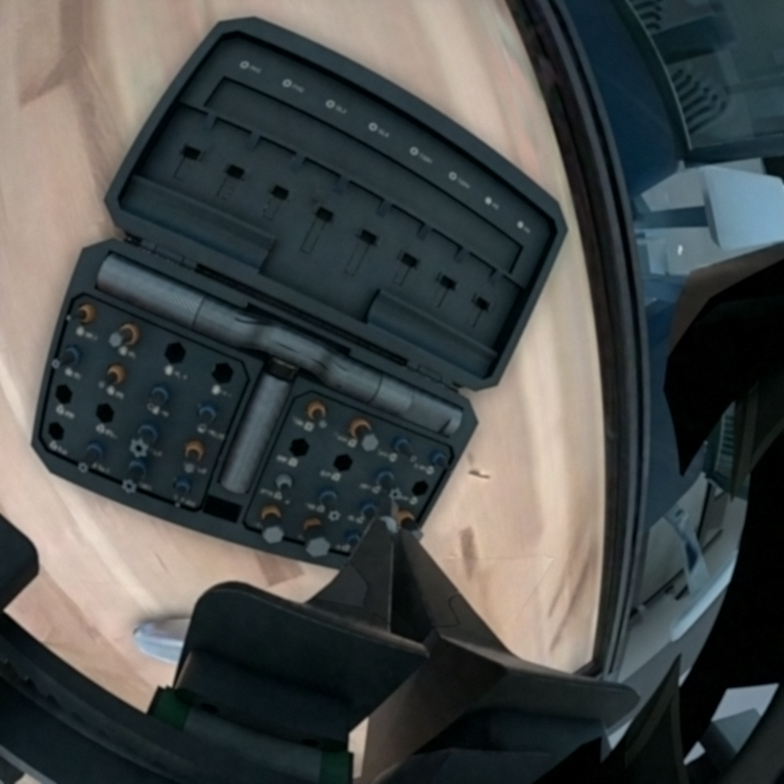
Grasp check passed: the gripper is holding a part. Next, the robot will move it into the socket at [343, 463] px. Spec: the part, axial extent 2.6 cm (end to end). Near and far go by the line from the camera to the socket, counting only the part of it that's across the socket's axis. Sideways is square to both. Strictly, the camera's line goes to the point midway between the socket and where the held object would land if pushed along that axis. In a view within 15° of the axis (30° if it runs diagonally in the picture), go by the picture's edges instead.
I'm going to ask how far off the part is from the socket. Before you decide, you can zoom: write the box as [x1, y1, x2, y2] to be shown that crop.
[300, 430, 420, 550]
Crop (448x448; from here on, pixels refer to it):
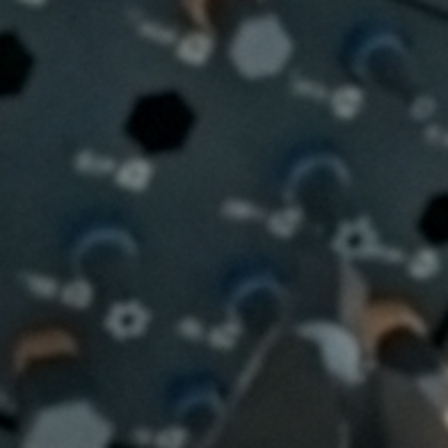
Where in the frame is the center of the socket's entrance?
(160, 123)
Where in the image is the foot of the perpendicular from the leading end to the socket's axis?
(232, 266)
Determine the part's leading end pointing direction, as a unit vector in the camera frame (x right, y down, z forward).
[0.01, -0.36, 0.93]
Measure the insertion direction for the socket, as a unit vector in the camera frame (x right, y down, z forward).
[-0.31, -0.26, 0.91]
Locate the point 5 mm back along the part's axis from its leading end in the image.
(321, 317)
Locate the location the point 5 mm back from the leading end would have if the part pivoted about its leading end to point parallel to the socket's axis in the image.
(341, 311)
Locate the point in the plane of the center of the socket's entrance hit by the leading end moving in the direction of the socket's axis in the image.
(237, 140)
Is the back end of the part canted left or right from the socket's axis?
left
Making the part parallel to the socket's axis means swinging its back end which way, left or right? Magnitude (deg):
right, 19.4°
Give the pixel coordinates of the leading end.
(323, 281)
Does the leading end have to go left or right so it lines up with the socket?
left
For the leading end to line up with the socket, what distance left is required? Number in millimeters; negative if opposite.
6.1
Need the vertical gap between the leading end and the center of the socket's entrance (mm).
29.1 mm
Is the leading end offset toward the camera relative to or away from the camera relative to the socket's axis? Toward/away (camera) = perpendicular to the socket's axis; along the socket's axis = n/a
away
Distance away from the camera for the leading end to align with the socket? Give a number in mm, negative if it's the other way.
-6.0
